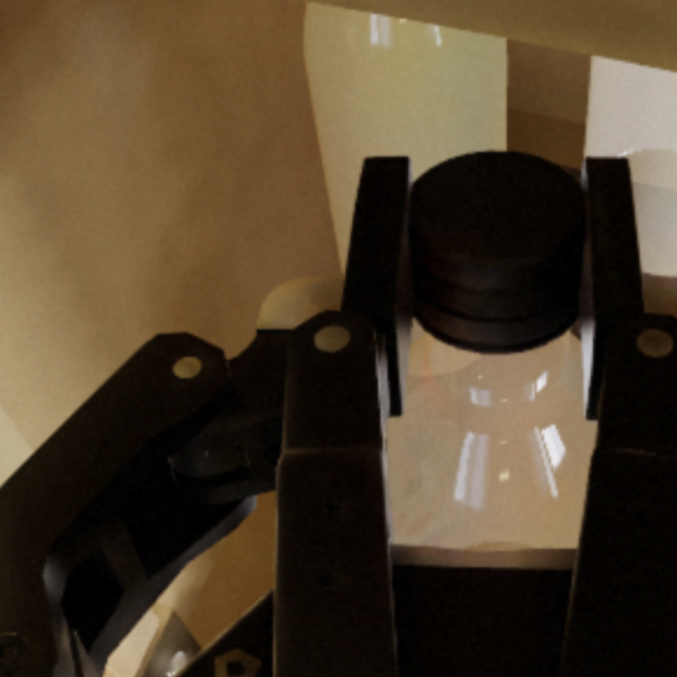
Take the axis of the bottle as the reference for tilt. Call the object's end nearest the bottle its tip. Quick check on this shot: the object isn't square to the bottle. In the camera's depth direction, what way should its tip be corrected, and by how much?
Away from the camera, 13°
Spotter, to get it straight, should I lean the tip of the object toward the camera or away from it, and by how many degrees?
Away from the camera, 13°
